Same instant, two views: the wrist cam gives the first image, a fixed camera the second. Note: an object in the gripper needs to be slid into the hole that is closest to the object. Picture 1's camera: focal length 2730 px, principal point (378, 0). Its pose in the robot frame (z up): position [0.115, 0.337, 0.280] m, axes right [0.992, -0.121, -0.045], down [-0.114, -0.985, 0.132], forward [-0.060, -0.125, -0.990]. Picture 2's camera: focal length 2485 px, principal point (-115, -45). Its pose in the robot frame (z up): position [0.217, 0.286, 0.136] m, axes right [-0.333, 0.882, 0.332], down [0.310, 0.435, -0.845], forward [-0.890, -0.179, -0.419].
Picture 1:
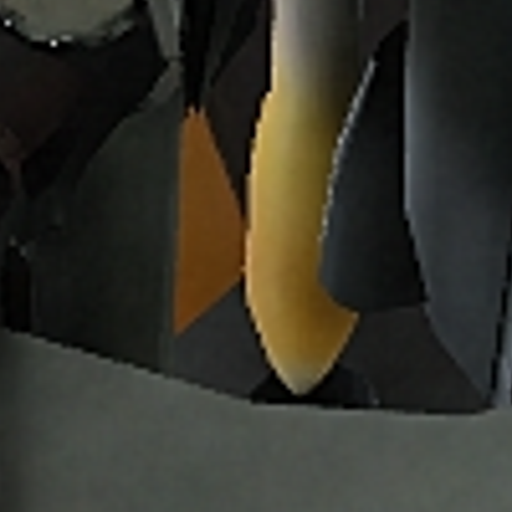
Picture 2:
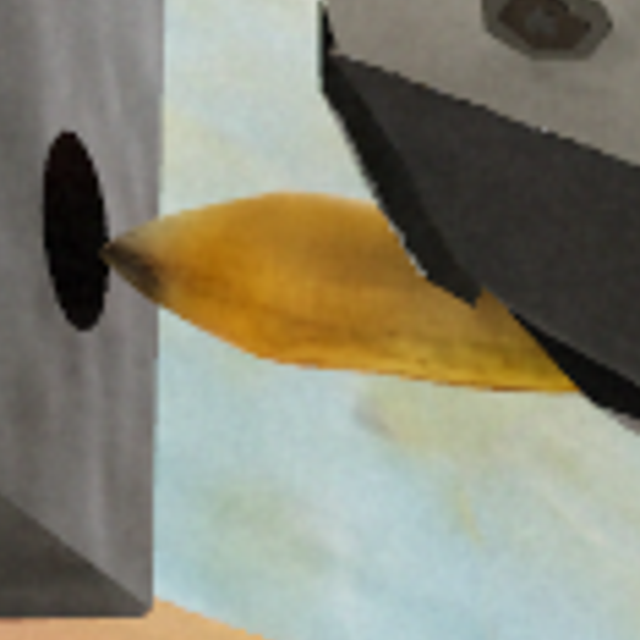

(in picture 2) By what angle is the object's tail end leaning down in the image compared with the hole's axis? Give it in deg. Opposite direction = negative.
12
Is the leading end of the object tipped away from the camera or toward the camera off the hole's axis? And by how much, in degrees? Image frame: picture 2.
Away, 7 degrees
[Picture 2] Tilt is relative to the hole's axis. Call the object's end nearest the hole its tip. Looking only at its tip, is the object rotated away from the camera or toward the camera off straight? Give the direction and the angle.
Away from the camera, 7°
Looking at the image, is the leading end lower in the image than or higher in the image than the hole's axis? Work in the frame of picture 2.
Lower
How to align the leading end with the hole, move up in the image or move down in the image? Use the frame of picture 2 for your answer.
Up
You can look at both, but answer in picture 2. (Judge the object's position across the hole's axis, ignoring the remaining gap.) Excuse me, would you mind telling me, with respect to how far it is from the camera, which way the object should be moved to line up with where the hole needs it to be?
Nearer the camera
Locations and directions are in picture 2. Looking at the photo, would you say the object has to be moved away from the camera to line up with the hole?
No
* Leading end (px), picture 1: (299, 395)
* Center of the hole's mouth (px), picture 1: (309, 416)
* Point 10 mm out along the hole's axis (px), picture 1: (291, 336)
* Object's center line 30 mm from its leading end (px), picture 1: (315, 94)
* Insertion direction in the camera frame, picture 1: [0.13, 0.73, 0.67]
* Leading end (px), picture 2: (99, 250)
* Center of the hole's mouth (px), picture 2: (76, 230)
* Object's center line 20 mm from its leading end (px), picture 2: (437, 299)
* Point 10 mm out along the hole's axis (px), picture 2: (246, 215)
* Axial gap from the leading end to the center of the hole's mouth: 1 mm
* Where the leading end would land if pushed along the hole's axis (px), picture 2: (85, 251)
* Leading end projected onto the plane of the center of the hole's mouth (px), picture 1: (301, 402)
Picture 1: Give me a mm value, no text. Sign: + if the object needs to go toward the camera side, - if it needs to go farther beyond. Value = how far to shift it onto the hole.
2
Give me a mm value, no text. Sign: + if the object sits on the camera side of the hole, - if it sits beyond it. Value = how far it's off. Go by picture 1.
-2
